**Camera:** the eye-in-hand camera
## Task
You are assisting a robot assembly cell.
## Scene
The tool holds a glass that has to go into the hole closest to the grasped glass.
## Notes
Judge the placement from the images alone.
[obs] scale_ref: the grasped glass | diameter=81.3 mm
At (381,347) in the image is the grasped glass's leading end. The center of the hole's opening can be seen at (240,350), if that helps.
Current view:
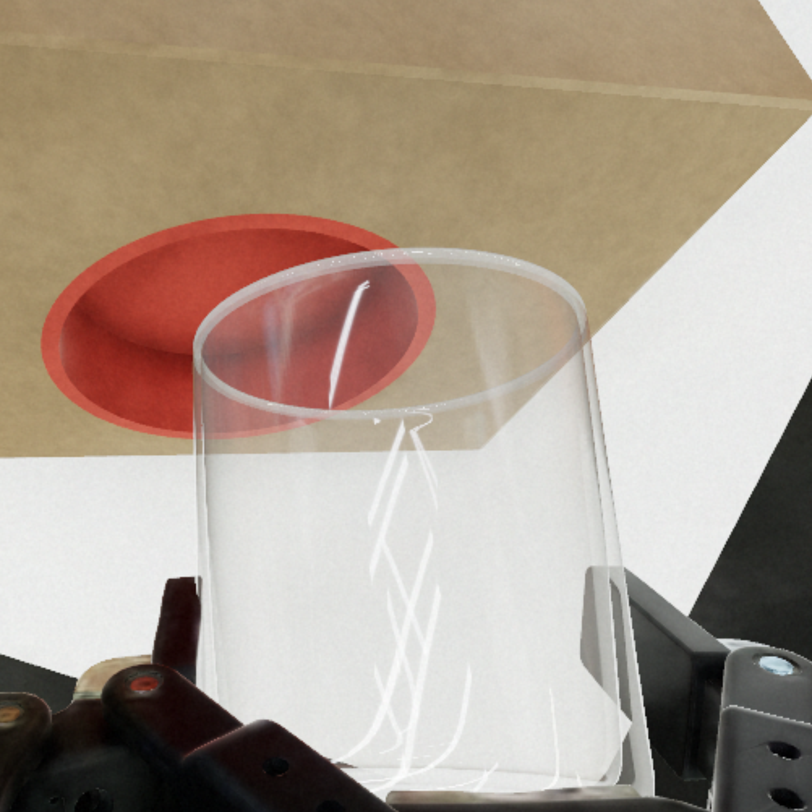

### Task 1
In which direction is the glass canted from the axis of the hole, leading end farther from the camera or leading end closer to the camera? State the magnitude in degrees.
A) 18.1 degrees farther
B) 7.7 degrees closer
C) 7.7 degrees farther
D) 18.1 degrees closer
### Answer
B
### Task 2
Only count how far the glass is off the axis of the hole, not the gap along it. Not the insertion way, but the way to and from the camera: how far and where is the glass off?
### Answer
7 mm too close to the camera
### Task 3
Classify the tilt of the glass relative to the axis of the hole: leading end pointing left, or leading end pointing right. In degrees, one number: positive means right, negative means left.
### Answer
6.9
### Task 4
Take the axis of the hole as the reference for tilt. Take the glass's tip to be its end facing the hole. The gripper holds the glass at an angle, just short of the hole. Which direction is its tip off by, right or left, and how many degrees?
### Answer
Right, 6.9 degrees
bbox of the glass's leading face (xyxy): [193, 245, 585, 411]
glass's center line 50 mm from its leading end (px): (399,581)
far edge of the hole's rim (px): (265,428)
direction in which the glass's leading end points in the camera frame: [-0.01, -0.94, 0.33]
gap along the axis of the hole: 10 mm
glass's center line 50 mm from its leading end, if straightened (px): (432,571)
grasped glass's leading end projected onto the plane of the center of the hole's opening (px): (372,309)
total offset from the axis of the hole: 32 mm
